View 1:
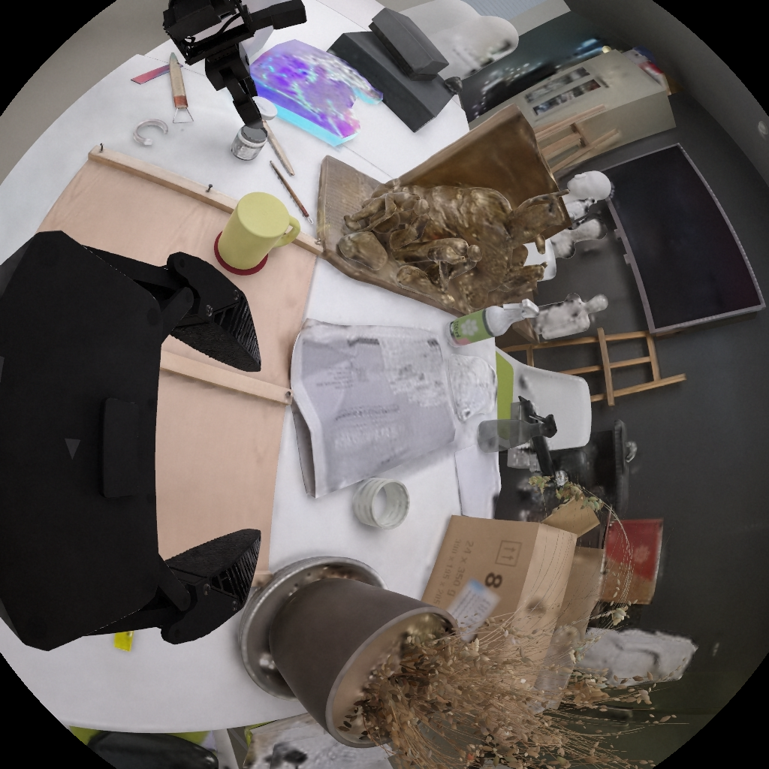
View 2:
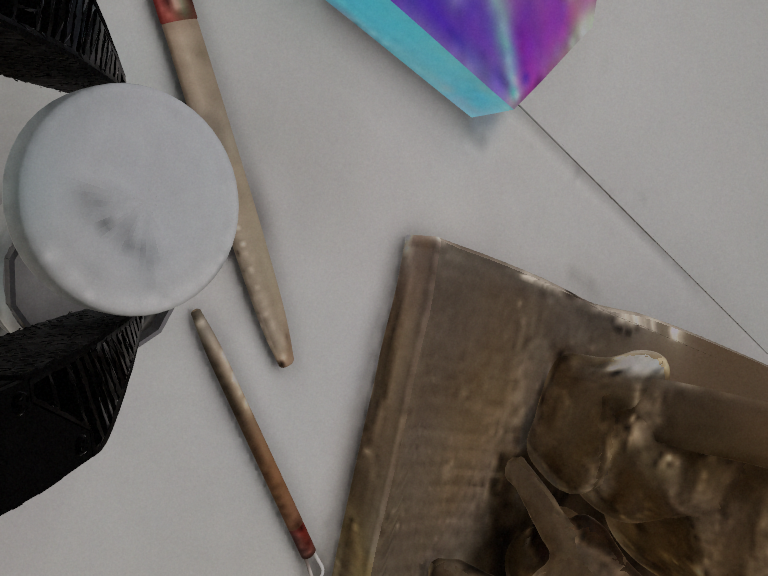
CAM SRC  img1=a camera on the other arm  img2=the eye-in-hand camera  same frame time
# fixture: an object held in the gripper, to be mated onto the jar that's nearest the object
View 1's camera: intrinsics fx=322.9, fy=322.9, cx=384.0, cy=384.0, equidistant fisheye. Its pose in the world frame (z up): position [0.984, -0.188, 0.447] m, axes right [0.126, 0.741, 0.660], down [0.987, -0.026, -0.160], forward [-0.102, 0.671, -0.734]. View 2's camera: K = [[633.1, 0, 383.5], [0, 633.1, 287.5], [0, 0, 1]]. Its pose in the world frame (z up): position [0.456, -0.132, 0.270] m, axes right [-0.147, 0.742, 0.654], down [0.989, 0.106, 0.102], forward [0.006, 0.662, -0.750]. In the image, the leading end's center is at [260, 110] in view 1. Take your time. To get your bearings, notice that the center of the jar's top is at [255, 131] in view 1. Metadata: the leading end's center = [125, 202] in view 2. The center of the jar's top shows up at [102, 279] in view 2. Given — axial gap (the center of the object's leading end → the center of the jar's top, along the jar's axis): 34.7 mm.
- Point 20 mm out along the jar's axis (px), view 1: [260, 123]
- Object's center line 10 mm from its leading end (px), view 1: [263, 106]
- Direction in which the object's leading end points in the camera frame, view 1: [-0.75, 0.20, 0.63]
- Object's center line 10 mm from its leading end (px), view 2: [143, 202]
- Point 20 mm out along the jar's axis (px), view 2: [124, 285]
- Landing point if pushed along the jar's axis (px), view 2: [86, 202]
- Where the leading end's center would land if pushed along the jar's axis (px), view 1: [252, 123]
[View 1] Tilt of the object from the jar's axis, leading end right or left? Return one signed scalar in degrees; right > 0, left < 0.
-7
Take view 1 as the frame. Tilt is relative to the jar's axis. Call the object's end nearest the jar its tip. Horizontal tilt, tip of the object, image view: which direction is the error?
Left
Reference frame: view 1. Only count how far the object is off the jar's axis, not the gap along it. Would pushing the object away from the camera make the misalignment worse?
Yes
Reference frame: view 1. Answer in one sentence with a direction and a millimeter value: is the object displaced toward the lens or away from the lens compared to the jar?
It is displaced 20.7 mm away from the lens.
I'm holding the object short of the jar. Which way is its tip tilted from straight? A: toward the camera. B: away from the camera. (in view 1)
A
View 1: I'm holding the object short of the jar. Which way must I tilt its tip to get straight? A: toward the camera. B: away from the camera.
B
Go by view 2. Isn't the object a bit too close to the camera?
Yes
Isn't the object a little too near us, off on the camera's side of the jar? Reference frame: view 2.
Yes
